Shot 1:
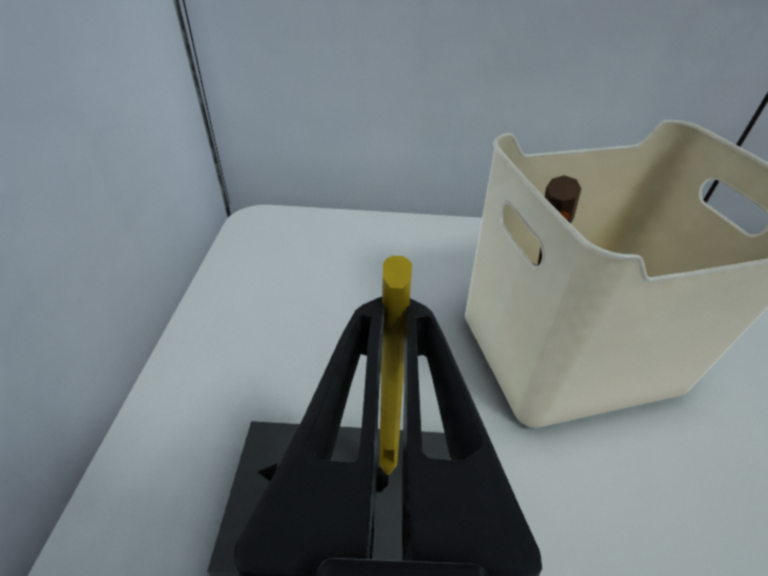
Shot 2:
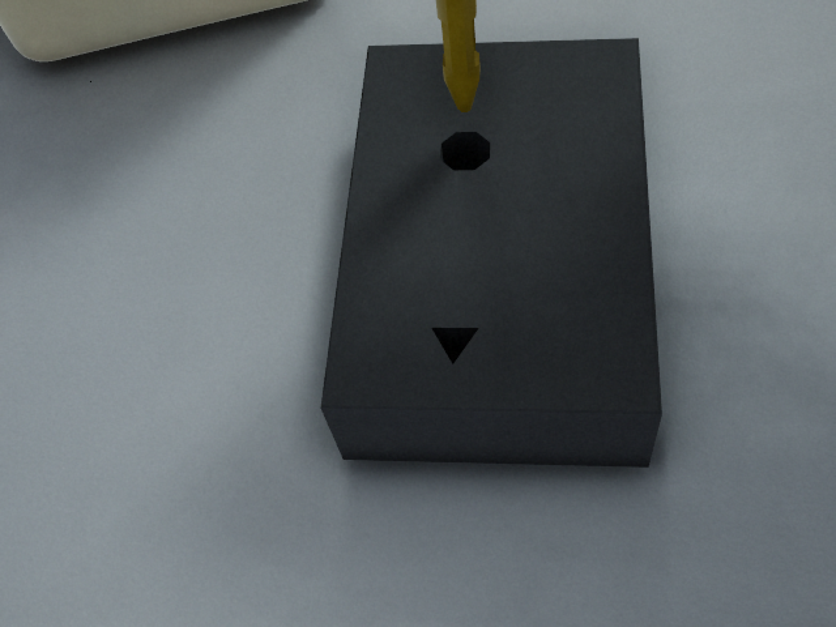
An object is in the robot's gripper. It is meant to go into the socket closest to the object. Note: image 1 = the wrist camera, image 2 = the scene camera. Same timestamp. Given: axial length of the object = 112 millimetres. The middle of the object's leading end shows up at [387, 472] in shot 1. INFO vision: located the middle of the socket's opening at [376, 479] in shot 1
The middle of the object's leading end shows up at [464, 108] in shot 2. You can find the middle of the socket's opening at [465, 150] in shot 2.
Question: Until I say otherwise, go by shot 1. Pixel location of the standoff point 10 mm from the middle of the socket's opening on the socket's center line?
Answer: [376, 468]

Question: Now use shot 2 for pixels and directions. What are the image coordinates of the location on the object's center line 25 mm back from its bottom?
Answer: [457, 16]

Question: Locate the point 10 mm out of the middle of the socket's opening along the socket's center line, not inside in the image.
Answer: [462, 118]

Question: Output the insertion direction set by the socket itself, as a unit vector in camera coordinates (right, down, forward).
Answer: [0.10, 0.51, 0.85]

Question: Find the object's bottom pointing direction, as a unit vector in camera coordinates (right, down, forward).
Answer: [0.10, 0.50, 0.86]

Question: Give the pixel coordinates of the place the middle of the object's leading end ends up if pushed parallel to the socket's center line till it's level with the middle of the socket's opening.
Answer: [467, 133]

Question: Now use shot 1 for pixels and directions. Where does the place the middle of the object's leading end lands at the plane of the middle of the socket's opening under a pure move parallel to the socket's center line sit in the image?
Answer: [387, 480]

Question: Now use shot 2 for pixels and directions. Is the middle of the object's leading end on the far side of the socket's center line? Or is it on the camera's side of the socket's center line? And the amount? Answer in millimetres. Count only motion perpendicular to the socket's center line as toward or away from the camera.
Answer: Far side, 4.6 mm

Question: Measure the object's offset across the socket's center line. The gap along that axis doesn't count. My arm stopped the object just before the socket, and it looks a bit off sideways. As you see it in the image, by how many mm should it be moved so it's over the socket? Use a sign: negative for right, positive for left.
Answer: +0.8 mm

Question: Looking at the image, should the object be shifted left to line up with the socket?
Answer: Yes

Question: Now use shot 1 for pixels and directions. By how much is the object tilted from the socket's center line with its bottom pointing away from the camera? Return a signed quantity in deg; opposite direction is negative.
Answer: 1

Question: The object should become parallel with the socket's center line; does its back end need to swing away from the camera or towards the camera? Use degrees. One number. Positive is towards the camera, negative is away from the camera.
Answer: -1
